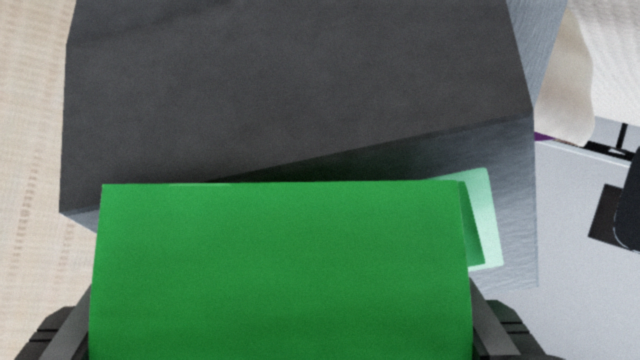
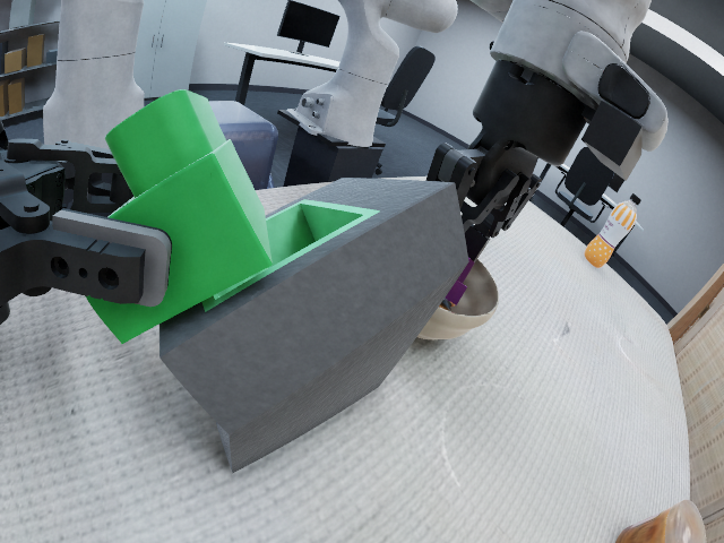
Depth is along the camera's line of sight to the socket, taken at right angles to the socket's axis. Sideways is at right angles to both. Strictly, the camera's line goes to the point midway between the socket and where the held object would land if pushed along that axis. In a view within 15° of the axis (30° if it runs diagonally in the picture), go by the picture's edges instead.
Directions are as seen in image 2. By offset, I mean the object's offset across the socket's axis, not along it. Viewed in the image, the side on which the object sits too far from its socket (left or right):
Left
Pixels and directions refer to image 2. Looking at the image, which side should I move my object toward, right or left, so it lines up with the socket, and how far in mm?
Right, 31 mm
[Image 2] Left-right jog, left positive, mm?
-31 mm
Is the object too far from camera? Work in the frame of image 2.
No
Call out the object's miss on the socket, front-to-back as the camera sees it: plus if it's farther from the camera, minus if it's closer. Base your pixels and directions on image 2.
-10 mm
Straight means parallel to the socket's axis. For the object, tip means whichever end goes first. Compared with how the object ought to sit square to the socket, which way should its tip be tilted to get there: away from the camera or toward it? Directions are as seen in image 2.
Toward it
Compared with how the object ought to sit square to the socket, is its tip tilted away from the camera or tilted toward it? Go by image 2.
Away from the camera
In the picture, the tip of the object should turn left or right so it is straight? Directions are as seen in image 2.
left
